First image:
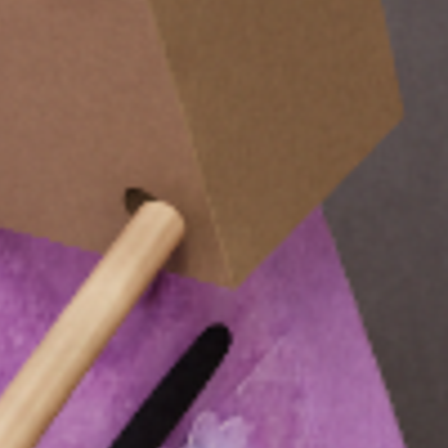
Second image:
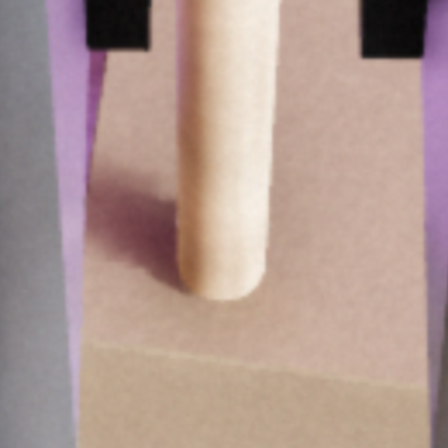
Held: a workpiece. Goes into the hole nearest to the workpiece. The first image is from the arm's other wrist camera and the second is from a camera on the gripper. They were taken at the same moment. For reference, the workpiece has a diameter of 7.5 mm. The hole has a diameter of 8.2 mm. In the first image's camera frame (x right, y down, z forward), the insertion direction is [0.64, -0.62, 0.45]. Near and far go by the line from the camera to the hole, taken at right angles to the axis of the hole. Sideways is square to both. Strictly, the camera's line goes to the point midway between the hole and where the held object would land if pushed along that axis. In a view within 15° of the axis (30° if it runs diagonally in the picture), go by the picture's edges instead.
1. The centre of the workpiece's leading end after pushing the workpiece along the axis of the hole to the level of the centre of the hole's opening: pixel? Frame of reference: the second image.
(220, 270)
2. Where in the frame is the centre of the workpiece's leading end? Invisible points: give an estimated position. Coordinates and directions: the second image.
(221, 262)
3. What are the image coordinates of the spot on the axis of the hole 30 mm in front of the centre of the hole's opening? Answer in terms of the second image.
(254, 19)
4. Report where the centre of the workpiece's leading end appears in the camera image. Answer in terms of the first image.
(164, 218)
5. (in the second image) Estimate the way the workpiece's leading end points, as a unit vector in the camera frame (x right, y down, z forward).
[-0.06, 0.28, 0.96]
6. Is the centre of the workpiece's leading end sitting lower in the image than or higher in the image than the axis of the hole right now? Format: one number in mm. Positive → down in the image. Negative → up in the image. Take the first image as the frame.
3.1
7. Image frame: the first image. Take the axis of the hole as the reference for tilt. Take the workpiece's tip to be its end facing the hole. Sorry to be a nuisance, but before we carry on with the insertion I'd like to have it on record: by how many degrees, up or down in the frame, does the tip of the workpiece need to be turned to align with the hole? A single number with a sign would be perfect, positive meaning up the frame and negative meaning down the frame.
-9°
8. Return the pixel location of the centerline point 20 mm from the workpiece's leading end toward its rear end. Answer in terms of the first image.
(100, 307)
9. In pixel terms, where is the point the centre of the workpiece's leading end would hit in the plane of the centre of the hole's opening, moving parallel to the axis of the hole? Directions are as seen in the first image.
(169, 214)
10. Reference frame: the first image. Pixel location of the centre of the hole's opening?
(144, 209)
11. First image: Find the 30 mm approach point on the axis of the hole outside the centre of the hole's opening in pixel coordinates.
(16, 327)
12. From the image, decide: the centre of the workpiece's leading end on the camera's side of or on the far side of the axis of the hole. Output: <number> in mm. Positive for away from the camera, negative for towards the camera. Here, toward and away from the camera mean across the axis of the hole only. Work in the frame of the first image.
-4.1
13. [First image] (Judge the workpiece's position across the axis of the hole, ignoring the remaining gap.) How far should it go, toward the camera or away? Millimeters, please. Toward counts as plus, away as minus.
-4.1 mm
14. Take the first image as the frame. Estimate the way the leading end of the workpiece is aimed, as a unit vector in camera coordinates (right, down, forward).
[0.50, -0.69, 0.52]
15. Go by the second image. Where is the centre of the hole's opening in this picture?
(223, 220)
